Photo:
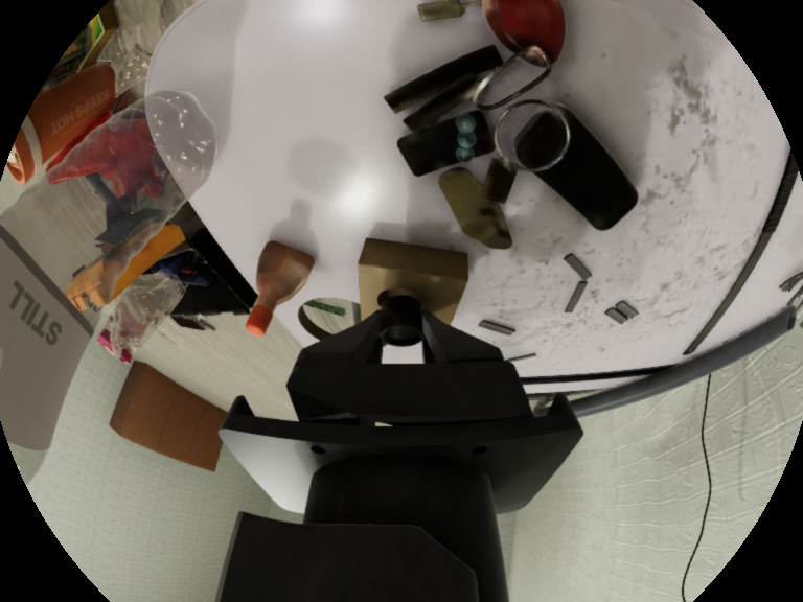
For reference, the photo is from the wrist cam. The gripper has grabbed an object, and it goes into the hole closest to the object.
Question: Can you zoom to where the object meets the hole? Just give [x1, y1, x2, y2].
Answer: [340, 270, 450, 380]
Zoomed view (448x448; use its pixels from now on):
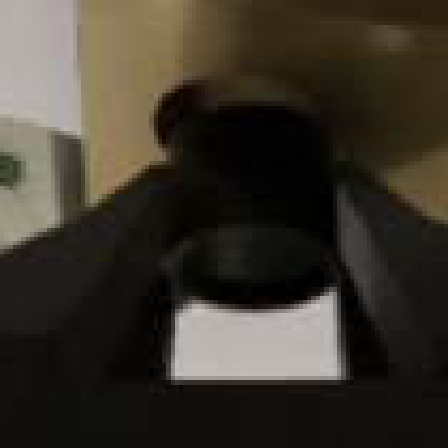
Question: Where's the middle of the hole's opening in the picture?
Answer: [244, 134]
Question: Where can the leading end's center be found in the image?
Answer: [253, 152]
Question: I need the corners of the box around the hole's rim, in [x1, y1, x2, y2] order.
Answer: [152, 75, 337, 187]
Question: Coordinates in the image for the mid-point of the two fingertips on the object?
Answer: [254, 202]
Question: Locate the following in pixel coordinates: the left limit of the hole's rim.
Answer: [152, 120]
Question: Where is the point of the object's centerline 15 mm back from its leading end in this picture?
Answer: [254, 244]
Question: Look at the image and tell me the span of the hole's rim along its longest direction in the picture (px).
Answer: 186 px
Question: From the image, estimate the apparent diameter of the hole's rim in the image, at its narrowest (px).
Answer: 109 px
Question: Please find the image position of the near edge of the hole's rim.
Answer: [253, 77]
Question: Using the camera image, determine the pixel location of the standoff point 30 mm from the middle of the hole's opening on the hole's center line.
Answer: [213, 321]
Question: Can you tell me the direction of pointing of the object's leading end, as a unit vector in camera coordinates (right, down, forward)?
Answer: [0.00, -0.81, 0.59]
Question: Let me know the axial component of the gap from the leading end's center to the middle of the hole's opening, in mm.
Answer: 2.5 mm
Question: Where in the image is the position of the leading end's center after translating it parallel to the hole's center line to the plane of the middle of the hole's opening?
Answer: [255, 138]
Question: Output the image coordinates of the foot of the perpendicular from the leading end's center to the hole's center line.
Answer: [241, 149]
